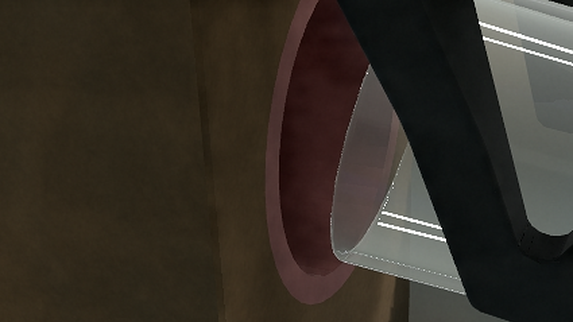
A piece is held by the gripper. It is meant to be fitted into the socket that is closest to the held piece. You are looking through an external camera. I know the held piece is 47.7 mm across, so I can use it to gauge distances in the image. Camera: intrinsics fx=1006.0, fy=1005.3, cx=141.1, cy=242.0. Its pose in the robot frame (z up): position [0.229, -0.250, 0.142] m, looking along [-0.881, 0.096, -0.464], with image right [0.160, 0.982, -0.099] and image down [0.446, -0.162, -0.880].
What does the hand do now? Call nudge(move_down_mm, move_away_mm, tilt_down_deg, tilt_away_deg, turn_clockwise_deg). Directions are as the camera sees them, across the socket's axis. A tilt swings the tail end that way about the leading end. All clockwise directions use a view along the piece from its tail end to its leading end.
nudge(2.0, -4.3, -9, -5, 0)
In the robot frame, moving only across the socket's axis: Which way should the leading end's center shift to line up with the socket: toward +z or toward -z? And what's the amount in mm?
-z, 0.1 mm
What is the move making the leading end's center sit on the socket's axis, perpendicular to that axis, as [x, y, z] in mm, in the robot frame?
[3.6, -3.1, -0.1]
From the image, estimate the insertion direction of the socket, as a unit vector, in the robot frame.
[-0.65, -0.76, 0.00]
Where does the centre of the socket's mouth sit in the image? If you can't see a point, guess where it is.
x=343, y=126
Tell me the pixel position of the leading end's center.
x=386, y=118
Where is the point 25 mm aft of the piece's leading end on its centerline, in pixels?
x=547, y=163
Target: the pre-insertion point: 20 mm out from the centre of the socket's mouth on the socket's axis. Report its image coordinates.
x=471, y=141
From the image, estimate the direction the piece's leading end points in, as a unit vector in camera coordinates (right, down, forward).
[-0.86, -0.32, 0.39]
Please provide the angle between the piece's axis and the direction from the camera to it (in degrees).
78°
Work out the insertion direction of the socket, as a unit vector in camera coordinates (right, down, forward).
[-0.85, -0.17, 0.50]
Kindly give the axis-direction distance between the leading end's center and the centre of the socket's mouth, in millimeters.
5.4 mm
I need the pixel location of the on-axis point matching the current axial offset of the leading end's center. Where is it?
x=376, y=130
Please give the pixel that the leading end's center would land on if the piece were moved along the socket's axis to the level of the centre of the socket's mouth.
x=354, y=115
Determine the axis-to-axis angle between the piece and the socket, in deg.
11°
